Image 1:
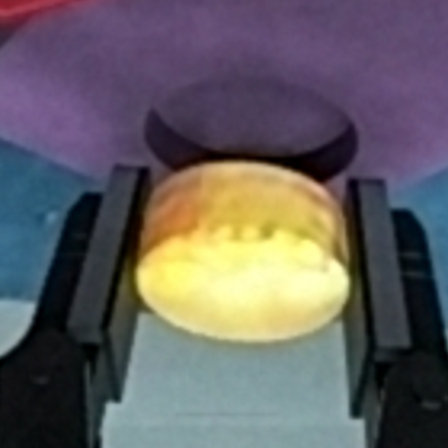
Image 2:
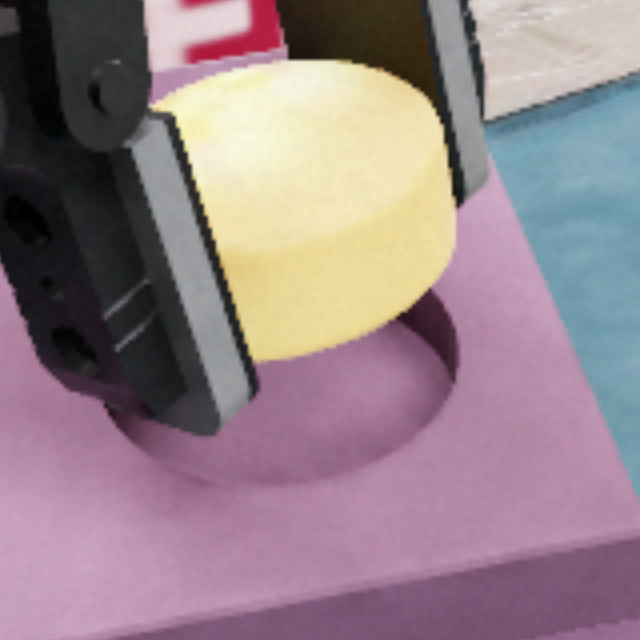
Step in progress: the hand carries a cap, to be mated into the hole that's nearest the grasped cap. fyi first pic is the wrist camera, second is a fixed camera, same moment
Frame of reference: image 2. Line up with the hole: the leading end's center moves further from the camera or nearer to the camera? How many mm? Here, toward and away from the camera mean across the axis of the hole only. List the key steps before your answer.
Image 2: leading end at (290, 268), hole at (277, 355)
Image 1: leading end at (243, 219), hole at (250, 142)
Let g be the gap along the axis, d the offset away from image 2's camera, and s the offset to the right in image 2
s ≈ 2.2 mm
In image 2 it looks 9.8 mm out along the axis: 0.72 g + 0.69 d = 9.8
In image 1 it looks 15.1 mm out along the axis: 0.84 g - 0.36 d + 0.4 s = 15.1
Solving: g = 15.9 mm, d = -2.4 mm
Answer: Further, 2.4 mm
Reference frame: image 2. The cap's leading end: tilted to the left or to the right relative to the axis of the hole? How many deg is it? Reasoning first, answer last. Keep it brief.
Leading end at (290, 268)
10 mm back along its center line: (274, 195)
If it were straight, that would be at (286, 201)
The difference has a component of 11.2 px to the left
At about 8.9 px/mm, that's 11.2 / 8.9 = 1.3 mm
Its rear end leans asin(1.3 / 10) = 7° that way, so its leading end points to the right
Answer: Right, 7°
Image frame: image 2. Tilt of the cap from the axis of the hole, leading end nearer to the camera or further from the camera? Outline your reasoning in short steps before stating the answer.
Leading end at (290, 268)
10 mm back along its center line: (274, 195)
If it were straight, that would be at (286, 201)
The difference has a component of 7.3 px further from the camera
At about 5.78 px/mm, that's 7.3 / 5.78 = 1.3 mm
Its rear end leans asin(1.3 / 10) = 7° that way, so its leading end points nearer to the camera
Answer: Nearer
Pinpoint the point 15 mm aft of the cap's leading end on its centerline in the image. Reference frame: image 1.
(239, 287)
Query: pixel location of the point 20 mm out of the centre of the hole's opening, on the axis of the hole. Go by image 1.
(243, 232)
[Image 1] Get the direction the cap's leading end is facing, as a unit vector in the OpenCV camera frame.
[0.06, -0.67, 0.74]
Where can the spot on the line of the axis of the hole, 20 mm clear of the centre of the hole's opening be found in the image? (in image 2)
(268, 229)
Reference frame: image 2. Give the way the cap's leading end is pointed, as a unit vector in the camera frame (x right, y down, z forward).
[0.17, 0.72, 0.67]
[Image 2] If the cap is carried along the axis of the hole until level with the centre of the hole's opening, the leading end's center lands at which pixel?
(296, 366)
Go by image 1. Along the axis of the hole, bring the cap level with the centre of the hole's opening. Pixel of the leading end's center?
(248, 150)
